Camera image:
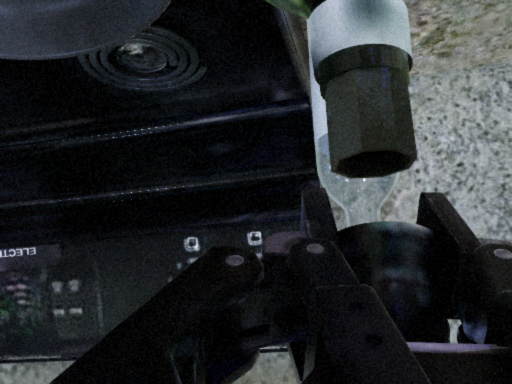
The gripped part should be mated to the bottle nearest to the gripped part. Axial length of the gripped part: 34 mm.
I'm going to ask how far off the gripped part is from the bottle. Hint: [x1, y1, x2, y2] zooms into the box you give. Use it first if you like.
[240, 80, 510, 350]
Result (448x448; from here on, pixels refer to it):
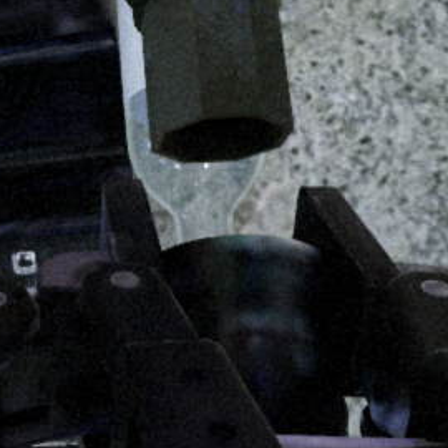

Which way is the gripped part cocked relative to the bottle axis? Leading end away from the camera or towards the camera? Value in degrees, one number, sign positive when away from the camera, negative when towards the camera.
10

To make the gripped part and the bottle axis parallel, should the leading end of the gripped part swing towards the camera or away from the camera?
towards
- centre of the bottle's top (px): [220, 140]
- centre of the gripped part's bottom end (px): [233, 271]
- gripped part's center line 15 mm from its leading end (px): [240, 356]
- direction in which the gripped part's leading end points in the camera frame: [0.02, -0.89, 0.46]
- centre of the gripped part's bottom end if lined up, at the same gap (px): [233, 271]
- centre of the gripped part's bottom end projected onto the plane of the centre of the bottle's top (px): [219, 140]
